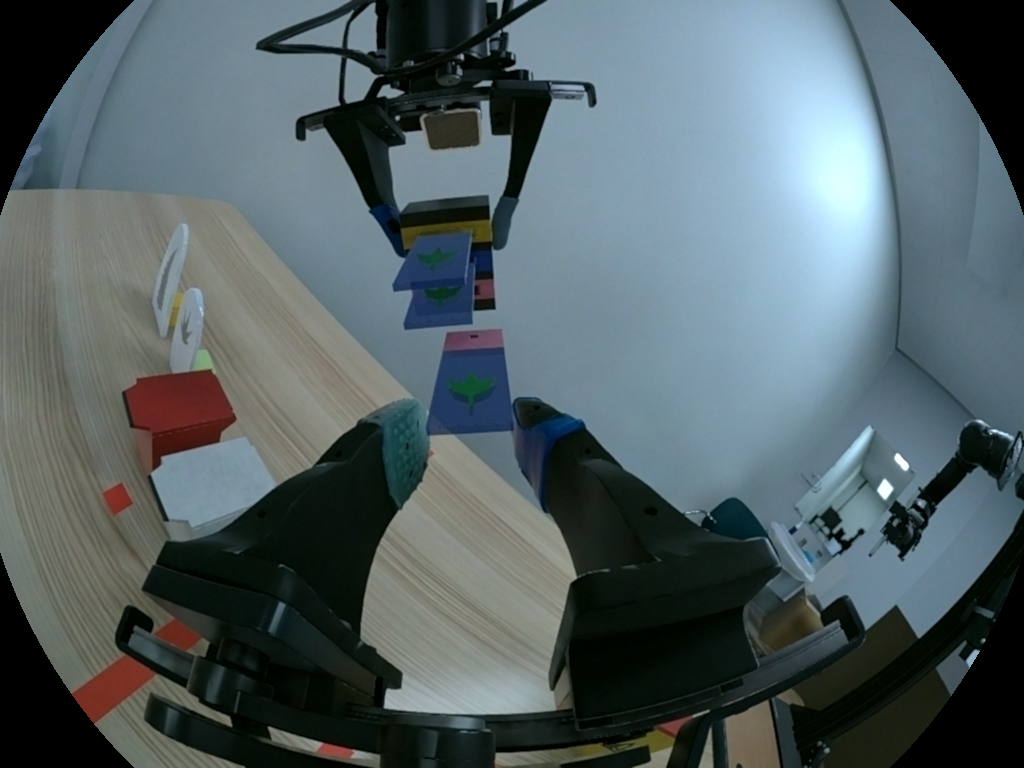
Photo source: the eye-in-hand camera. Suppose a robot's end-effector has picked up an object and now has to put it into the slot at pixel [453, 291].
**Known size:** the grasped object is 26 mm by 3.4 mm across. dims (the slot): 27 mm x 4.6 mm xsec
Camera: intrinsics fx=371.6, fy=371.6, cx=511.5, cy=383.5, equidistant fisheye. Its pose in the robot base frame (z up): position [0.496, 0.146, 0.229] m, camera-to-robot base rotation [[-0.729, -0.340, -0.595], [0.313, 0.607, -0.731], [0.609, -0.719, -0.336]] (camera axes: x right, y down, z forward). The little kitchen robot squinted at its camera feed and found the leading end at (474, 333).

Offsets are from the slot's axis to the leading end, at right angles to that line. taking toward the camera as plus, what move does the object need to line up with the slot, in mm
+6.0 mm

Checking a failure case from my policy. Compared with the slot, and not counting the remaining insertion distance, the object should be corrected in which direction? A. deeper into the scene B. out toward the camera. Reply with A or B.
B

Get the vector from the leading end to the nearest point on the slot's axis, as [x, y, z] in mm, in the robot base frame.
[13.6, -2.8, -1.0]

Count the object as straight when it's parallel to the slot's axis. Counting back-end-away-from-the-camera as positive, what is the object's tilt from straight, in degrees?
-11 degrees

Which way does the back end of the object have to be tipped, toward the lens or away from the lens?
Away from the lens

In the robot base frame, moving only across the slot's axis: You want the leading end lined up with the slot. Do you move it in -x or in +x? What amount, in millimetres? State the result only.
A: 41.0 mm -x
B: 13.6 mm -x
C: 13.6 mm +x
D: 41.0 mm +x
C

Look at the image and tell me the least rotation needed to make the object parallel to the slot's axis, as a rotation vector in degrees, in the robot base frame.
[-9, 3, 6]

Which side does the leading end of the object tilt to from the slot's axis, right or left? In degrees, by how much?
Right, 1 degree

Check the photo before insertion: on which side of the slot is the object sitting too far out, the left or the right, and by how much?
The right, 12.6 mm

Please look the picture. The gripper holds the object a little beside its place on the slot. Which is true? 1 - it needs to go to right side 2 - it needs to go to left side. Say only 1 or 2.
2

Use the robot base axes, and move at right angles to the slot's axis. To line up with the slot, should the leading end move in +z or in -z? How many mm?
-z, 1.0 mm

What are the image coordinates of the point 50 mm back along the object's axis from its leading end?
(471, 385)

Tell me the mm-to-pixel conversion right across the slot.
1.9

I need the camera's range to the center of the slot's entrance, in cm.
19.8 cm

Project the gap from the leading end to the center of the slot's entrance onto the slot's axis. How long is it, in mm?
29.6 mm

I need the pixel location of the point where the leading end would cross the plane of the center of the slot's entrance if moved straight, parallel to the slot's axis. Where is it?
(475, 303)

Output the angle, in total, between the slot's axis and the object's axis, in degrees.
11 degrees
